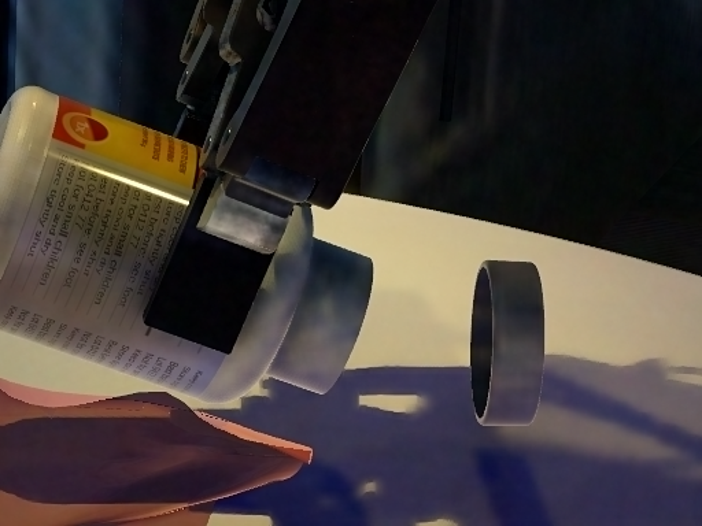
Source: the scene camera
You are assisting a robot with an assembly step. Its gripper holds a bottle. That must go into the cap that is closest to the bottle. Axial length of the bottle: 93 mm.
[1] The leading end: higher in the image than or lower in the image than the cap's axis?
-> higher
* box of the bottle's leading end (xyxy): [315, 257, 373, 394]
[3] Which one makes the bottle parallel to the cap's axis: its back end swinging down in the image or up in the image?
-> down
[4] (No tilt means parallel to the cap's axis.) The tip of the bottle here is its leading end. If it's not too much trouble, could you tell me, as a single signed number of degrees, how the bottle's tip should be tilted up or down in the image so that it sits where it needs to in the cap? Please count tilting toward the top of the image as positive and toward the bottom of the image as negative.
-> +18°
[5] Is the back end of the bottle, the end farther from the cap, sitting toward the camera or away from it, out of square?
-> Toward the camera
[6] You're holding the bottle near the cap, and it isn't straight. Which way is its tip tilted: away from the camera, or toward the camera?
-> away
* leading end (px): (344, 325)
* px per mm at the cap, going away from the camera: 0.6
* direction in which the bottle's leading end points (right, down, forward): [0.92, 0.33, 0.22]
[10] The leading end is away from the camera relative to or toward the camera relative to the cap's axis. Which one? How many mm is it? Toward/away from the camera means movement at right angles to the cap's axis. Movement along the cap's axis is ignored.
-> Unclear from this view: probably between 9.0 mm toward and 1.0 mm away. I'd look again from closer, or from another side.
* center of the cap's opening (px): (481, 342)
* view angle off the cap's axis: 82°
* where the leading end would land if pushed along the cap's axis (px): (483, 329)
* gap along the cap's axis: 33.6 mm
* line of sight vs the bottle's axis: 77°
